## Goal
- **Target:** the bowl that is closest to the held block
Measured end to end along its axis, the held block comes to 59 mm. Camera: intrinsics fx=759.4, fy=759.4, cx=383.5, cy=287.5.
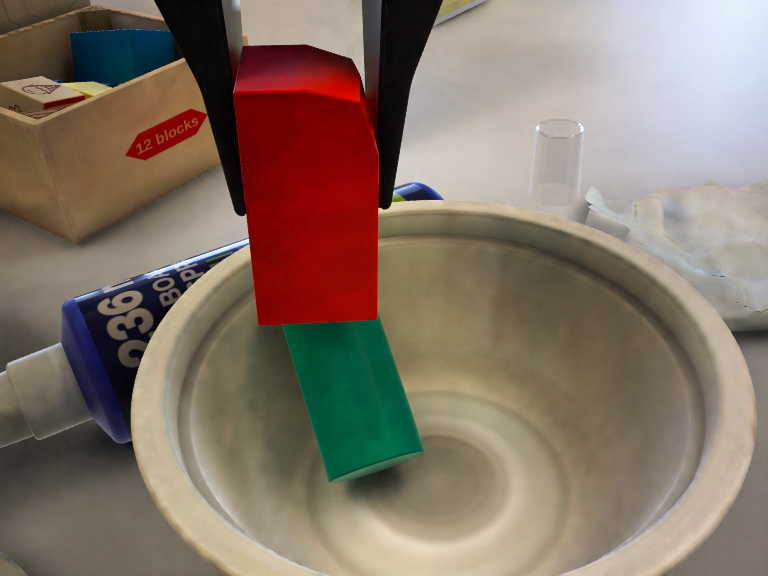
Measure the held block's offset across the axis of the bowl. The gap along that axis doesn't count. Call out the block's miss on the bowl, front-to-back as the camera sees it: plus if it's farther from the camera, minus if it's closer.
+9.2 mm
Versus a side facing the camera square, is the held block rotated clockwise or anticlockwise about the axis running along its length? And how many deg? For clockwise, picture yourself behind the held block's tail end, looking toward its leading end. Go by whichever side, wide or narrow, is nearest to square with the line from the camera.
1° clockwise
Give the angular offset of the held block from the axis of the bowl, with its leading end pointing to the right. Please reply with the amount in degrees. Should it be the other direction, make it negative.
-3
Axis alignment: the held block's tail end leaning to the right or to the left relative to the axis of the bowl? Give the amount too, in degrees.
3° right
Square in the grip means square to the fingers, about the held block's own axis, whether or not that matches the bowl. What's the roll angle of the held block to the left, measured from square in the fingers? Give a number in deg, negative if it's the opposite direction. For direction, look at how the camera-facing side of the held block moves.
+1
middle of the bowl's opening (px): (435, 349)
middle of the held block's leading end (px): (317, 289)
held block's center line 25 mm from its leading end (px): (312, 204)
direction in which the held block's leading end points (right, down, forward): [-0.01, 0.81, 0.58]
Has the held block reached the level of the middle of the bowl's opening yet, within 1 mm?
no
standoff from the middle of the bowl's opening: 15.4 mm
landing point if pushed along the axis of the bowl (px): (323, 334)
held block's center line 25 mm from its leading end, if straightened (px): (306, 205)
